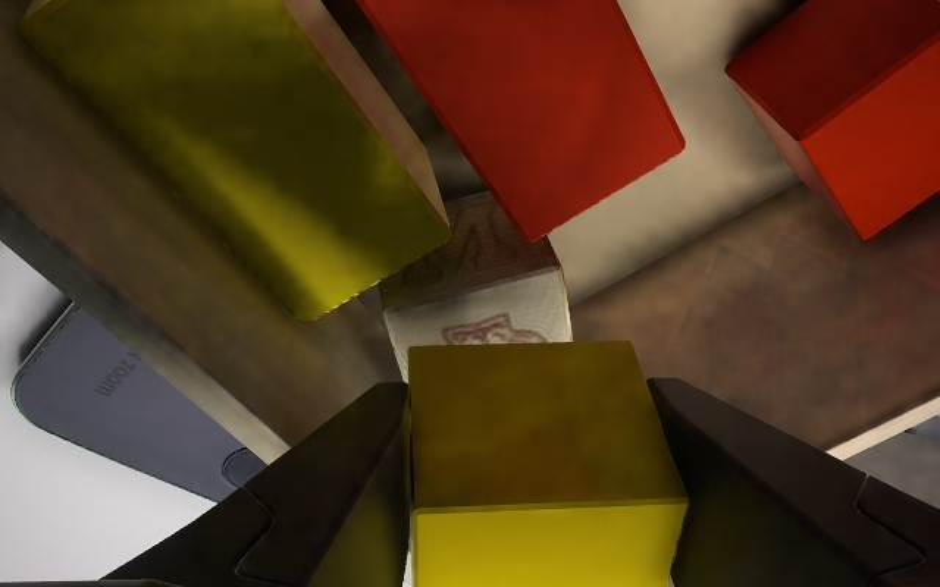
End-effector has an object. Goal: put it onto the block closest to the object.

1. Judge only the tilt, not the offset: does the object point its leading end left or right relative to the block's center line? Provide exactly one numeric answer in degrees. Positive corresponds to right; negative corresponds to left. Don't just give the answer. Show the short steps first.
Leading end at [514, 423]
20 mm back along its center line: [534, 541]
If it were straight, that would be at [551, 542]
The difference has a component of 15.8 px left
At about 8.38 px/mm, that's 15.8 / 8.38 = 1.9 mm
Its back end leans asin(1.9 / 20) = 5° that way, so its leading end points right
=> 5
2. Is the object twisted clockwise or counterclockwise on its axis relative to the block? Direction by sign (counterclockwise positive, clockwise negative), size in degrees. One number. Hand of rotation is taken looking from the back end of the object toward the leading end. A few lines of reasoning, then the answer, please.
Across its leading end, its midline runs from [408, 426] to [617, 420]
Matched to the block, that would run from [410, 443] to [618, 403]
So it's rolled about 12° clockwise
=> -12
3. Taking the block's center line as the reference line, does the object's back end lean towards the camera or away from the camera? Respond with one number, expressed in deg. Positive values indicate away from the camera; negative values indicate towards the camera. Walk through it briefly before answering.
Leading end at [514, 423]
20 mm back along its center line: [534, 541]
If it were straight, that would be at [551, 542]
The difference has a component of 5.3 px towards the camera
At about 5.01 px/mm, that's 5.3 / 5.01 = 1.1 mm
Its back end leans asin(1.1 / 20) = 3° that way, so its leading end points away from the camera
=> -3
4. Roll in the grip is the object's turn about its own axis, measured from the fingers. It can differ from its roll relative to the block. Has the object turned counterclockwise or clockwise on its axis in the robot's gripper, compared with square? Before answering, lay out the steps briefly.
Across its leading end, its midline runs from [408, 426] to [617, 420]
Square in the fingers, that would run from [408, 429] to [618, 417]
So it's rolled about 2° clockwise
=> Clockwise
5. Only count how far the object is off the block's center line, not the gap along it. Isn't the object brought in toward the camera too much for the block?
Yes
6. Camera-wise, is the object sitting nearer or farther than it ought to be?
nearer
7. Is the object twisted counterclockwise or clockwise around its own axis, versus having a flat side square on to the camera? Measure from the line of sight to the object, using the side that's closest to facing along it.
Clockwise
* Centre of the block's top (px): [487, 355]
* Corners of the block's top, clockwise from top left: [380, 312], [563, 265], [581, 393], [420, 436]
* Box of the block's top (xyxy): [380, 265, 581, 436]
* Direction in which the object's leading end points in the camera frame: [-0.08, -0.58, 0.81]
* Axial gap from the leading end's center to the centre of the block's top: 25.5 mm
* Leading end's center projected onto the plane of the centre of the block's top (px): [478, 310]
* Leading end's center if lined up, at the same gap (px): [522, 470]
